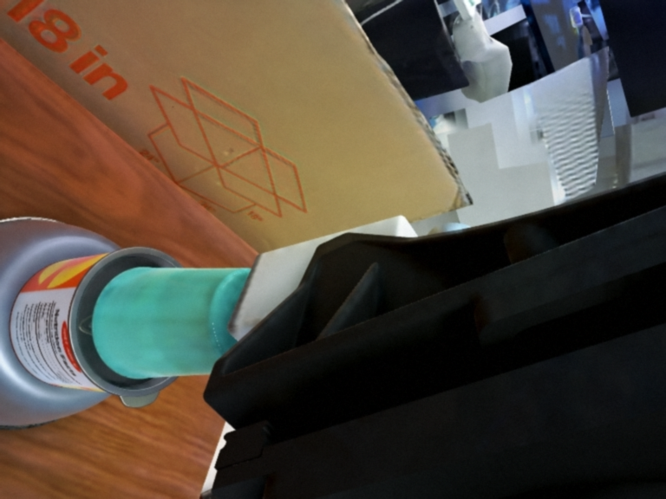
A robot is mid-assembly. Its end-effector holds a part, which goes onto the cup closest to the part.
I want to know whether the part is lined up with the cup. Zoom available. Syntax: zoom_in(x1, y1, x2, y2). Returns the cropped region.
zoom_in(130, 220, 360, 450)
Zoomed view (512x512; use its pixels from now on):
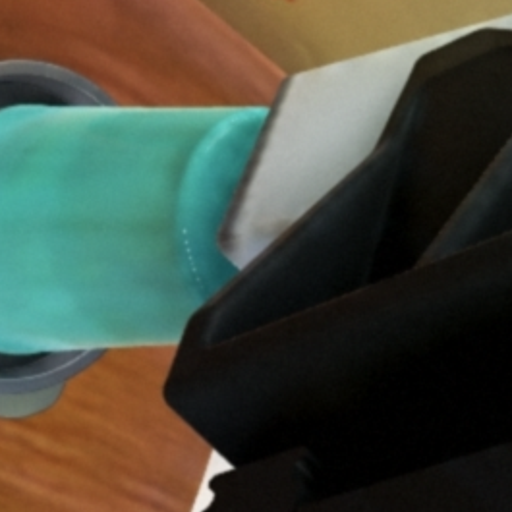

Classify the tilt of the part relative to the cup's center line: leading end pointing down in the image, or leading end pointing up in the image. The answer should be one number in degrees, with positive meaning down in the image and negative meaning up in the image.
11

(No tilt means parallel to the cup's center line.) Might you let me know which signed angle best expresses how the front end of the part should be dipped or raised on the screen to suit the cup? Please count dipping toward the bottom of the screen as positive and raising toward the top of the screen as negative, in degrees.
-11°

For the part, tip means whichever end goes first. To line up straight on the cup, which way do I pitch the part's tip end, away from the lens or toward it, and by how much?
Away from the lens, 3°

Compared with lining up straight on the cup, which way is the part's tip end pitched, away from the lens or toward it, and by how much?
Toward the lens, 3°

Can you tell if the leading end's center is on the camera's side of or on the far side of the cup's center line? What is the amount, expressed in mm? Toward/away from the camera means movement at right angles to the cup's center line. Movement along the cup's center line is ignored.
0.0 mm
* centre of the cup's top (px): (273, 222)
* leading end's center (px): (318, 222)
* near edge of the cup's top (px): (183, 224)
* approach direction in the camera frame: [-0.81, 0.09, 0.58]
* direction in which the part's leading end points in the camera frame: [-0.82, 0.28, 0.50]
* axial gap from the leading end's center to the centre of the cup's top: 10.0 mm
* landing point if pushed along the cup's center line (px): (273, 223)
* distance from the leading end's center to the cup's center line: 0.1 mm
